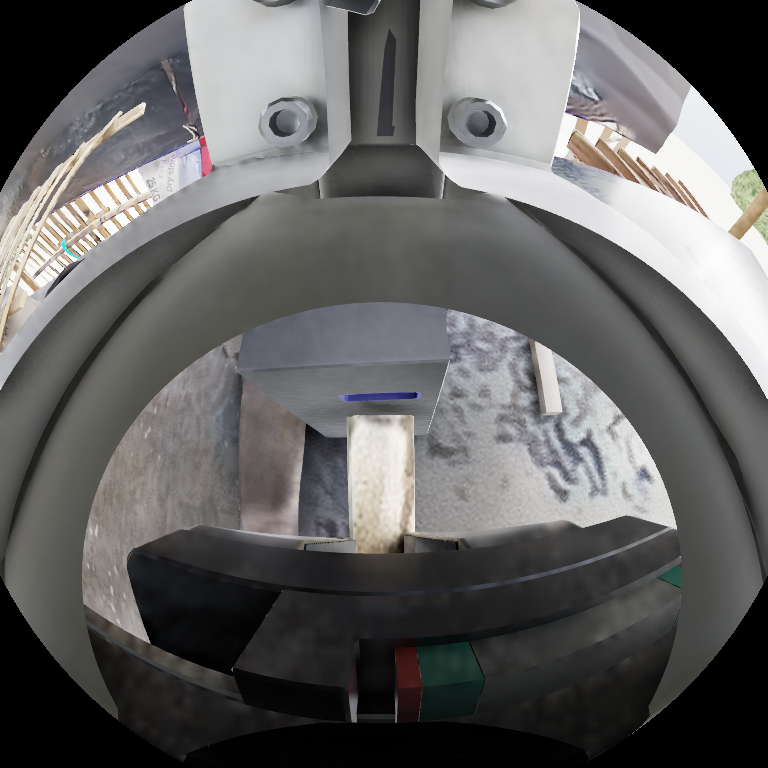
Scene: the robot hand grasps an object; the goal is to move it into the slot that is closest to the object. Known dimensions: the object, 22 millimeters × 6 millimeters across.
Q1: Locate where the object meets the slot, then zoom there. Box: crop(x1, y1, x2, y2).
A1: crop(260, 320, 500, 560)
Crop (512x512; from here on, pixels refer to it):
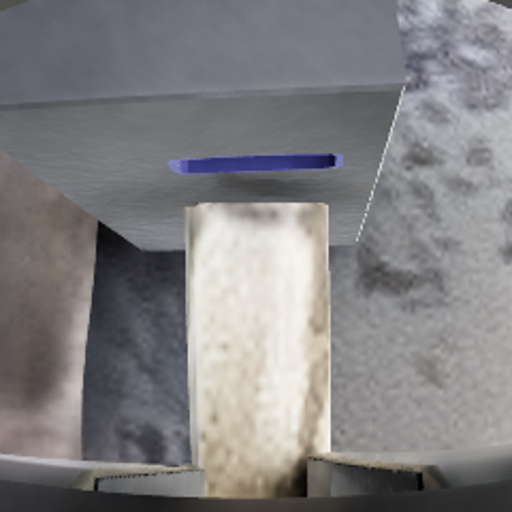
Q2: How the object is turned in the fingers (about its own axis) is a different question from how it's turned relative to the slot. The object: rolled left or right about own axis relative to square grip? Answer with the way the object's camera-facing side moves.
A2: right
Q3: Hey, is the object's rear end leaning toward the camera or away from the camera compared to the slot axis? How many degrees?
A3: 13° away
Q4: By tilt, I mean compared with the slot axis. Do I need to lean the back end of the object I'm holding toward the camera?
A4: Yes.
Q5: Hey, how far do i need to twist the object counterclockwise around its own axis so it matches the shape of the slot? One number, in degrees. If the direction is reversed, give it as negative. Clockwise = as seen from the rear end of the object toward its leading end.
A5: 23
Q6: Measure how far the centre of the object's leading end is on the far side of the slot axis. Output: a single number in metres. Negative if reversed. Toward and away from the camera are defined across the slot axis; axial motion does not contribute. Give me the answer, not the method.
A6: 0.0084
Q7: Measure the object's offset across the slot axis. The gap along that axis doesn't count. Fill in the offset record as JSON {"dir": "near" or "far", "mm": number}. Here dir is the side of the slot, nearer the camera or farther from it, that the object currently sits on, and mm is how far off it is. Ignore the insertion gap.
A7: {"dir": "far", "mm": 8.4}
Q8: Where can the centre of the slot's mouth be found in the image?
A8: (255, 163)
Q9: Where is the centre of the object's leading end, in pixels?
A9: (257, 204)
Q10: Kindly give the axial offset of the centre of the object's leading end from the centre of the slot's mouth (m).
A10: 0.0038
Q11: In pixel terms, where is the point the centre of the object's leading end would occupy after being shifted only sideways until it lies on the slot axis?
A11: (256, 189)
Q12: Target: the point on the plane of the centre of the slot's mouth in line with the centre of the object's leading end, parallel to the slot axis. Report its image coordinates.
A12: (257, 180)
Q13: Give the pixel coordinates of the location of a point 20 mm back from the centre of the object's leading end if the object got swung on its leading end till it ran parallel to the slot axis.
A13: (259, 334)
